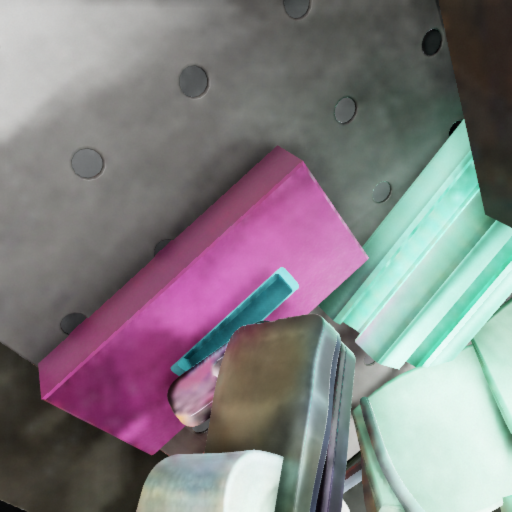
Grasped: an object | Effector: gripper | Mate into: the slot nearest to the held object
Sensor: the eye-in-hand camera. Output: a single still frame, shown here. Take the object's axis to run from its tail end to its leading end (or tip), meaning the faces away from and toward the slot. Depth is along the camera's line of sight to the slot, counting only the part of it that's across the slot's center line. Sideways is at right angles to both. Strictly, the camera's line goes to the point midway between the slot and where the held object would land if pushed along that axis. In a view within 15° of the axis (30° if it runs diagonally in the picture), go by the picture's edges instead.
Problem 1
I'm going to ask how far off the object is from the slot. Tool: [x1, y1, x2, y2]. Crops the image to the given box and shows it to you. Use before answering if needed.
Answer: [50, 210, 330, 490]
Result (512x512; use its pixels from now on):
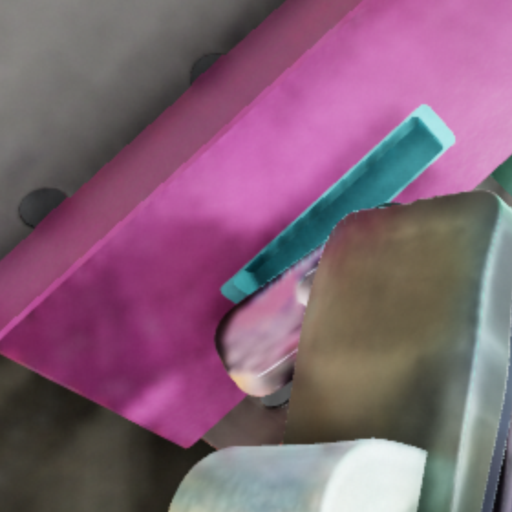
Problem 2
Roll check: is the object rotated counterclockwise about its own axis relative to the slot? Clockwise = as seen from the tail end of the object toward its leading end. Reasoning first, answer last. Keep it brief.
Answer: Across its leading end, its midline runs from [218, 330] to [393, 204]
Matched to the slot, that would run from [231, 341] to [383, 191]
So it's rolled about 12° clockwise
Final answer: No
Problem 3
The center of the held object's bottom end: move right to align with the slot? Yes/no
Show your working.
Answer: Leading end at [308, 266], slot at [340, 213]
Gap along the axis ≈ 4.3 mm
Pushed straight in, it lands at [295, 245]
Its miss has a component of 54.5 px left
Scale that way ≈ 8.21 px/mm
Offset = 54.5 / 8.21 = 6.6 mm
Final answer: Yes
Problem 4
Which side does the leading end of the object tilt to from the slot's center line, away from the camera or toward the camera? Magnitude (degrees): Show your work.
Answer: If it were straight, the object would be seen about 44° from end-on
It's seen about 42° from end-on
Its tail end leans 44 - 42 = 2° toward the camera, so its leading end points away from the camera
Final answer: Away, 2°
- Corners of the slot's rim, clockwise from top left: [230, 282], [415, 113], [446, 147], [268, 309]
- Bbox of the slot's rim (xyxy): [230, 113, 446, 309]
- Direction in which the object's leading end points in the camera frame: [-0.44, -0.40, 0.81]
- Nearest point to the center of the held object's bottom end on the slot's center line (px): [353, 233]
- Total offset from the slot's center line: 6.7 mm
